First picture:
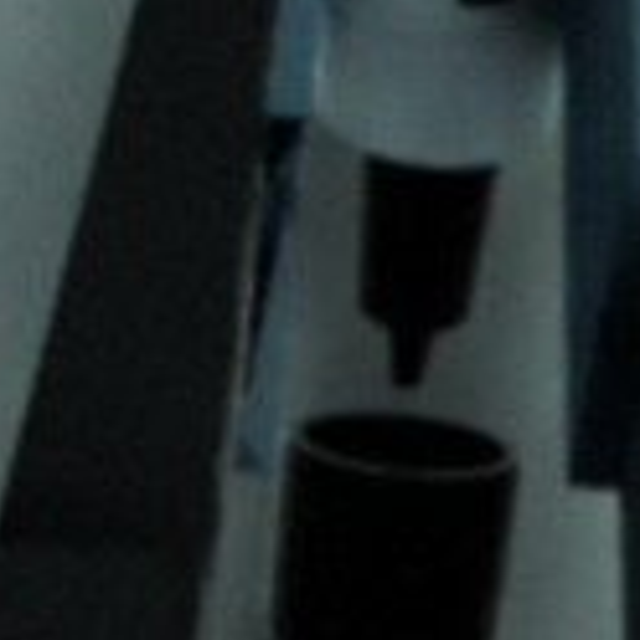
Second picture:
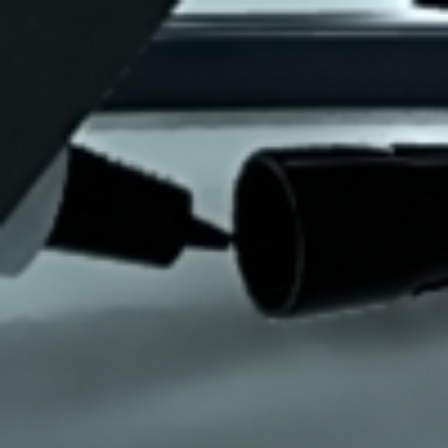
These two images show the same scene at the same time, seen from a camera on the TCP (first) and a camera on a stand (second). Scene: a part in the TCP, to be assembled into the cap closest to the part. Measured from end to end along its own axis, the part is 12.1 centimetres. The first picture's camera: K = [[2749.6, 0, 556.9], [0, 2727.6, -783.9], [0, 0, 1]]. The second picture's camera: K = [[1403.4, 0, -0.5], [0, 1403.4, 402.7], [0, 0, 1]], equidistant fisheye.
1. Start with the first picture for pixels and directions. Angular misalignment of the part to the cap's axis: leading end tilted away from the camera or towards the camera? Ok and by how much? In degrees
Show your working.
If it were straight, the part would be seen about 77° from end-on
It's seen about 56° from end-on
Its tail end leans 77 - 56 = 21° towards the camera, so its leading end points away from the camera
=> away, 21°

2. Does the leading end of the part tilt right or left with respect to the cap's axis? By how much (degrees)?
right, 1°

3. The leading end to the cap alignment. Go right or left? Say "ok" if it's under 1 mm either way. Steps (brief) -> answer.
Leading end at [405, 379], cap at [403, 442]
Gap along the axis ≈ 3.9 mm
Pushed straight in, it lands at [398, 441]
Its miss has a component of 5.1 px left
Scale that way ≈ 15.15 px/mm
Offset = 5.1 / 15.15 = 0.3 mm
=> ok
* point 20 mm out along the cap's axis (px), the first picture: [440, 130]
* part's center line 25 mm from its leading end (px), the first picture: [441, 33]
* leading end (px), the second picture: [227, 241]
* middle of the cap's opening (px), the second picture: [265, 236]
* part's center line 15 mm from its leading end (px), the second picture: [79, 201]
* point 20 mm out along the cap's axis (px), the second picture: [55, 259]
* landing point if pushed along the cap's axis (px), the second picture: [266, 236]
